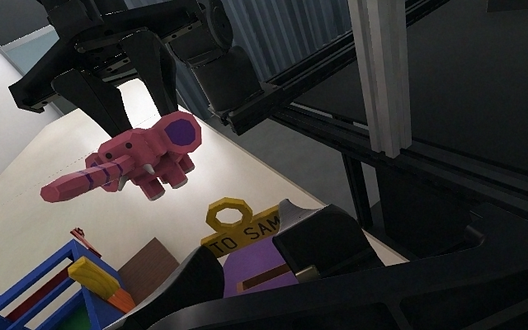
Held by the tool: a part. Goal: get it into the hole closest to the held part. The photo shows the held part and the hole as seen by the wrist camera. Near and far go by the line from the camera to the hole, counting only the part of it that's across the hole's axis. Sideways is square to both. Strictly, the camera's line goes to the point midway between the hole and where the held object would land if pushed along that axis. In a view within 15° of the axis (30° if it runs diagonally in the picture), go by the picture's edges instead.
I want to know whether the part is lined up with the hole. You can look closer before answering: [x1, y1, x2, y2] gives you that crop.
[160, 130, 350, 320]
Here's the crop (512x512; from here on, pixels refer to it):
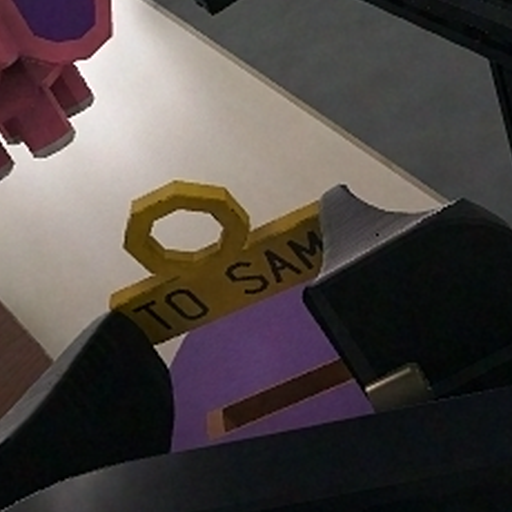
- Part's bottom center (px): (251, 297)
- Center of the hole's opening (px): (324, 377)
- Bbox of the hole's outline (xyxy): [221, 322, 433, 433]
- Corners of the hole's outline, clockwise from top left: (221, 408), (424, 322), (433, 344), (224, 433)
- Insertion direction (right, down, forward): [0.38, 0.75, 0.54]
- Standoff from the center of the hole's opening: 28.3 mm
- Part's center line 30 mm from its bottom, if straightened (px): (188, 206)
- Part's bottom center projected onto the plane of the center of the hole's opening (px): (299, 367)

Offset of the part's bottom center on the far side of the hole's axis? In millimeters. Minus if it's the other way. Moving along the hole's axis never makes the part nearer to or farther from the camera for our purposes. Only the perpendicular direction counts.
+6.4

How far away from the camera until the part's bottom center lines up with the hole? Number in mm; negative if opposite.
-6.4

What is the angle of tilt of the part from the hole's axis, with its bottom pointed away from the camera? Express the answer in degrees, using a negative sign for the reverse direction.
+1

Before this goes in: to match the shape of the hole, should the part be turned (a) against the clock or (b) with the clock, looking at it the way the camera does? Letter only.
a

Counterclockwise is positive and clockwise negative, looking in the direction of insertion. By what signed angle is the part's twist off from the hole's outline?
-6°

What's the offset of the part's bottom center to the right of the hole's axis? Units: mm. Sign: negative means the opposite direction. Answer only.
-3.6

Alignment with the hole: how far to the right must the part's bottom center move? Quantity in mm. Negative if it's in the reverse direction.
+3.6

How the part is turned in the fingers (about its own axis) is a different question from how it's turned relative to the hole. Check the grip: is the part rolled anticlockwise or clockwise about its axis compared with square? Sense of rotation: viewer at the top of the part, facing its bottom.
Clockwise
